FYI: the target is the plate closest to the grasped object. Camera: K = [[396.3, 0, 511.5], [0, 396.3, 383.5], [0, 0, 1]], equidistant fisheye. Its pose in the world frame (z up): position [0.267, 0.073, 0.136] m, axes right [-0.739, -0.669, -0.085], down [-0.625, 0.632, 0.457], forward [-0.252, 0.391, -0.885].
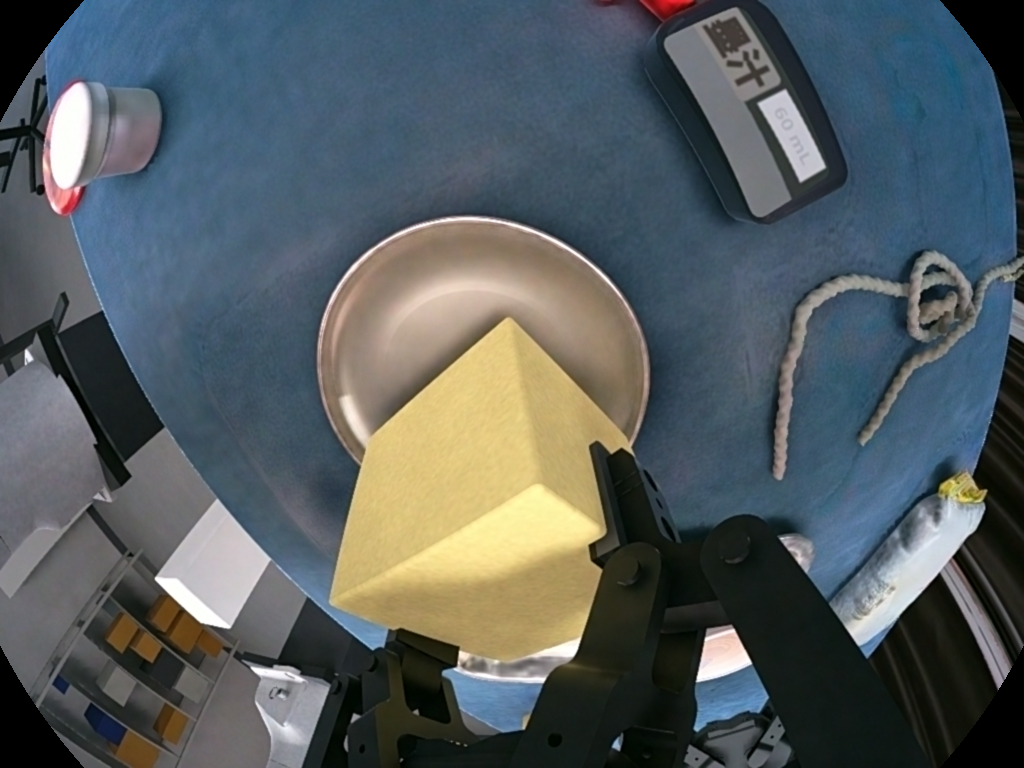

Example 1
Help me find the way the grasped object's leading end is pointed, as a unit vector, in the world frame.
[0.20, 0.03, -0.98]
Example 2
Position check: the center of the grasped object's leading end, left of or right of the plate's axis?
right
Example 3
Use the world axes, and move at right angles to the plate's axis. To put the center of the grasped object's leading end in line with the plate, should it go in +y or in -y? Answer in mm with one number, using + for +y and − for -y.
1.5
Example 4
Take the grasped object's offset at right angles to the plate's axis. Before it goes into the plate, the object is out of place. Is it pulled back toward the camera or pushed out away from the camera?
Pushed out
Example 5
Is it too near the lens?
No
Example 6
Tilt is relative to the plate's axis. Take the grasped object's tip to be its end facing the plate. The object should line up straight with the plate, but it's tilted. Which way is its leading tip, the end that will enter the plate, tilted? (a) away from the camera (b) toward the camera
b
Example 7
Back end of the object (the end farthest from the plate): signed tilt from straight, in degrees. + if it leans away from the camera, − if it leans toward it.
4°
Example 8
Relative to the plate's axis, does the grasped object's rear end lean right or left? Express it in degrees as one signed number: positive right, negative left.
11
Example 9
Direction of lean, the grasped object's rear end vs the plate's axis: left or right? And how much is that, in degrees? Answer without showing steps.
right, 11°
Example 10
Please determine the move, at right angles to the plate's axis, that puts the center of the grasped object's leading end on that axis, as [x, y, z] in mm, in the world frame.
[15.2, 1.5, 0.0]
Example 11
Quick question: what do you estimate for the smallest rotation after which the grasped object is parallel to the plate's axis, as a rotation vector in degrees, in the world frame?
[-2, 11, 0]
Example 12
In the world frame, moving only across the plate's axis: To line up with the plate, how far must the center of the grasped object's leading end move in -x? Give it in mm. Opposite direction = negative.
-15.2
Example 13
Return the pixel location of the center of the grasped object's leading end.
(500, 439)
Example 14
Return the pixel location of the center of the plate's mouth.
(471, 401)
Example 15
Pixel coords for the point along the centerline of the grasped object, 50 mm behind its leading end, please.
(511, 556)
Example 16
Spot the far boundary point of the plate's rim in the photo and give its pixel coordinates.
(445, 515)
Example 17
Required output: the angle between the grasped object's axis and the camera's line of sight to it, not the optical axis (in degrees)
42°
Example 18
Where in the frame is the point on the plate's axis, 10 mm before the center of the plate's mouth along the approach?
(466, 414)
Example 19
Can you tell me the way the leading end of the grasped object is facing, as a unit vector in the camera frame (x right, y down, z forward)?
[-0.08, -0.55, 0.83]
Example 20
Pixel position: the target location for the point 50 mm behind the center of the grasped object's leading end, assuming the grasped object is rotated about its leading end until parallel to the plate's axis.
(480, 544)
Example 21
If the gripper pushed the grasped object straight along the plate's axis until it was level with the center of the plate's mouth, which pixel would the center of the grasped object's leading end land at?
(503, 422)
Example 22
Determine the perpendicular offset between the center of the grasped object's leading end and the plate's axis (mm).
15.2 mm
